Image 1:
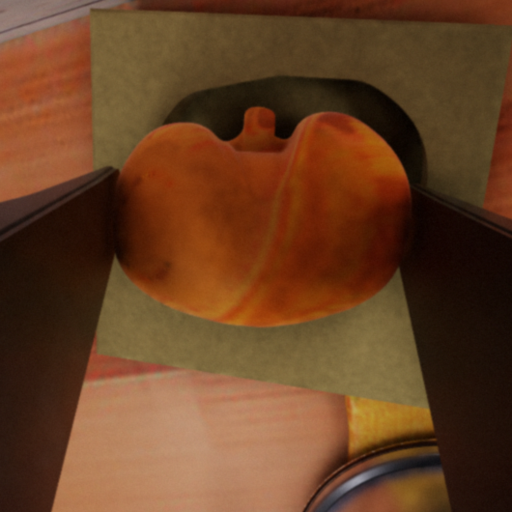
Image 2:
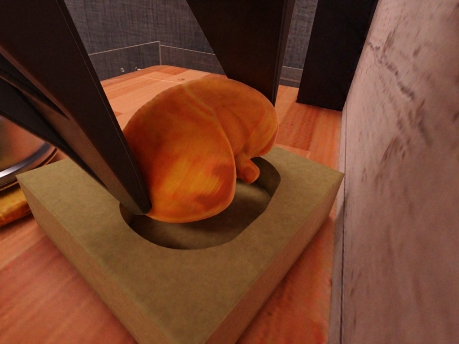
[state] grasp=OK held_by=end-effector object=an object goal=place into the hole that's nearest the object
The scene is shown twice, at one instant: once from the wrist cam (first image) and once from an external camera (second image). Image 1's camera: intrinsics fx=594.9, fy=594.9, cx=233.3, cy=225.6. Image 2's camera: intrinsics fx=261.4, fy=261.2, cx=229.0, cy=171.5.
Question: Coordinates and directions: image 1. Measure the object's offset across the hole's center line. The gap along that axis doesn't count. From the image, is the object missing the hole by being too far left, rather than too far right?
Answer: Yes
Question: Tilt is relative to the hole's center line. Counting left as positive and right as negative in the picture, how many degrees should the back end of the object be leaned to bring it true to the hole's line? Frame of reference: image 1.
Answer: 14°
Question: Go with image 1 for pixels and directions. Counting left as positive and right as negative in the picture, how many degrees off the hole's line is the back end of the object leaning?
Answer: -14°
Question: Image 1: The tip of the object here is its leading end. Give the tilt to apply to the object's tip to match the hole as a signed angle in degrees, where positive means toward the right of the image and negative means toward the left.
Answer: +14°
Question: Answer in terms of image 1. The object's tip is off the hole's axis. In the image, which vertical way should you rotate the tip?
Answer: Up
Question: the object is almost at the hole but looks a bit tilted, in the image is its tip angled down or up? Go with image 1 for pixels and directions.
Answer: its tip is angled down.
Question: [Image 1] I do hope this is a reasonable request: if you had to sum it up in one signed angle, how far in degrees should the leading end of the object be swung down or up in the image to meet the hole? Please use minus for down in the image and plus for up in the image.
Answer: +3°
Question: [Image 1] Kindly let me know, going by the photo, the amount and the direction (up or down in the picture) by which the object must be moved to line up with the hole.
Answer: Up, 5.6 mm
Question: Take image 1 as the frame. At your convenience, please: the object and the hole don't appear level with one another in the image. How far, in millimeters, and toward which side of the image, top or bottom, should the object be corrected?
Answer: Toward the top, 5.6 mm
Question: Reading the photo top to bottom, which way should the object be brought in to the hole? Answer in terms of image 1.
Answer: Toward the top
